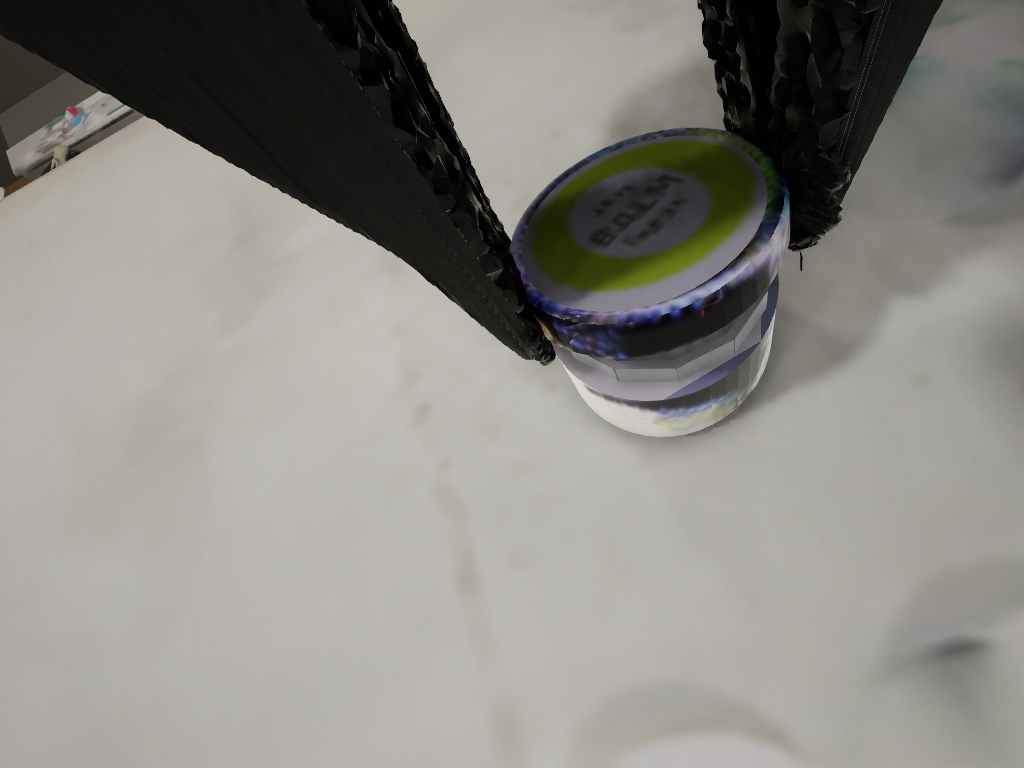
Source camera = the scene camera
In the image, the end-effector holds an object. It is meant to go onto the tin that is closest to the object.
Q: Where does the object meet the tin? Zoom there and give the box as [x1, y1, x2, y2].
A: [430, 30, 840, 440]
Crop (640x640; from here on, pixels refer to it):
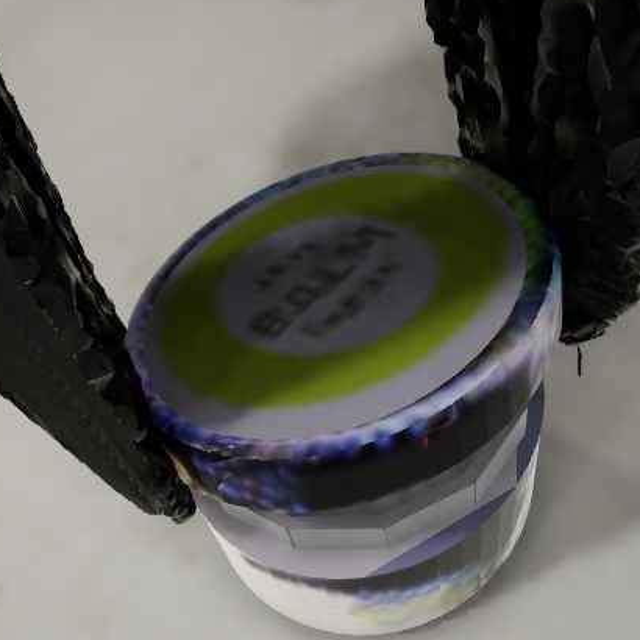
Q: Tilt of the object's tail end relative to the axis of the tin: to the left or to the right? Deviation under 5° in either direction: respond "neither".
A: neither
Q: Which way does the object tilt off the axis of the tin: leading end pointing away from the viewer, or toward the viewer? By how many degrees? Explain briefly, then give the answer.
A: Leading end at (334, 341)
10 mm back along its center line: (313, 259)
If it were straight, that would be at (319, 272)
The difference has a component of 16.0 px away from the viewer
At about 8.51 px/mm, that's 16.0 / 8.51 = 1.9 mm
Its tail end leans asin(1.9 / 10) = 11° that way, so its leading end points toward the viewer
=> toward, 11°
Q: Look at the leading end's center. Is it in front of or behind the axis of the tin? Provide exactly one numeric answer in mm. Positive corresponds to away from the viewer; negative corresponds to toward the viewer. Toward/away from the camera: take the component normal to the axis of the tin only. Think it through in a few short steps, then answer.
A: Leading end at (334, 341), tin at (344, 378)
Gap along the axis ≈ 5.9 mm
Pushed straight on, it lands at (342, 376)
Its miss has a component of 2.0 px away from the viewer
Scale that way ≈ 7.87 px/mm
Offset = 2.0 / 7.87 = 0.3 mm
=> +0.3
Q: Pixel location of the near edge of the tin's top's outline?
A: (376, 528)
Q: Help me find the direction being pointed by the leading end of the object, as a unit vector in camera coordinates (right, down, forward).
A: [0.37, 0.56, 0.74]
